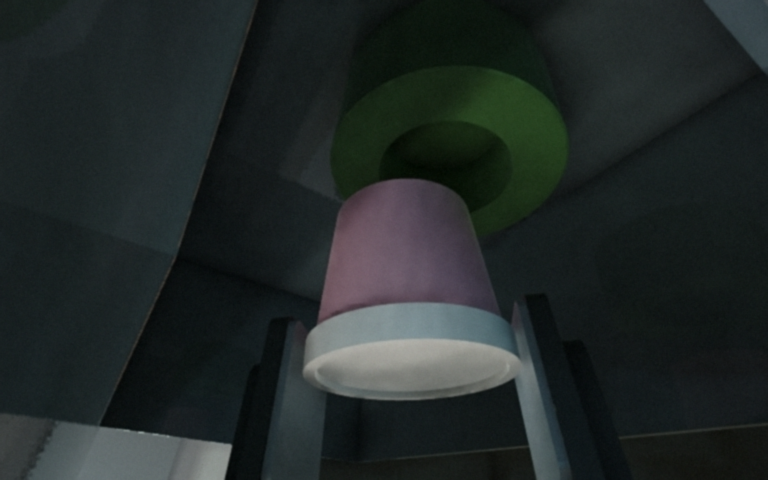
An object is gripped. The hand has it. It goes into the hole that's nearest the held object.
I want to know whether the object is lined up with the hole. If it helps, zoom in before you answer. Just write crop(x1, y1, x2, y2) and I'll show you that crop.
crop(130, 0, 590, 460)
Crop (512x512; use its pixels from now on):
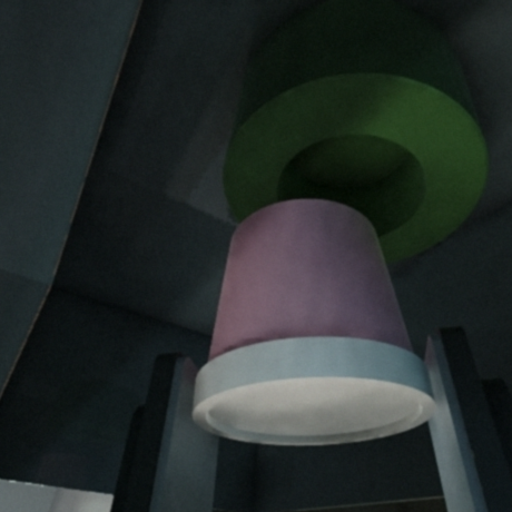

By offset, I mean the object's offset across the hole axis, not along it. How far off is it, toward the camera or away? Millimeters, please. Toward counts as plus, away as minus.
+4.1 mm

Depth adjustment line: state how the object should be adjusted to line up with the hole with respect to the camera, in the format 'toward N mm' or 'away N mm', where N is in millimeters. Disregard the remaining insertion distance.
away 4.1 mm

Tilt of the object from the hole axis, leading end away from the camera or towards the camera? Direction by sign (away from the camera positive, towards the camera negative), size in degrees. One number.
-1.2

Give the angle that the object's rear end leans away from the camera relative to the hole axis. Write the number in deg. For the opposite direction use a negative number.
1.2

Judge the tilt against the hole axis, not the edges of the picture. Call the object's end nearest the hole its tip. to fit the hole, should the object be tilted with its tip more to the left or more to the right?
right

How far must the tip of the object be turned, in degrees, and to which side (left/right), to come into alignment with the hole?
4.8 degrees, right
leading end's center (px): (303, 249)
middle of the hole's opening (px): (349, 195)
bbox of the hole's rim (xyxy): [276, 134, 426, 241]
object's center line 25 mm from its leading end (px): (307, 323)
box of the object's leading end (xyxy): [230, 198, 377, 288]
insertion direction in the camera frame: [0.07, -0.81, 0.58]
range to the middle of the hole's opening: 14.9 cm
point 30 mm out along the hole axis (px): (352, 266)
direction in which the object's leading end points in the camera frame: [-0.02, -0.82, 0.57]
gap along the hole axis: 26.9 mm
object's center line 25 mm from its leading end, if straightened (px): (299, 323)
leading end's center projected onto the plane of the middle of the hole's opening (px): (306, 187)
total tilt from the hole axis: 4.9 degrees
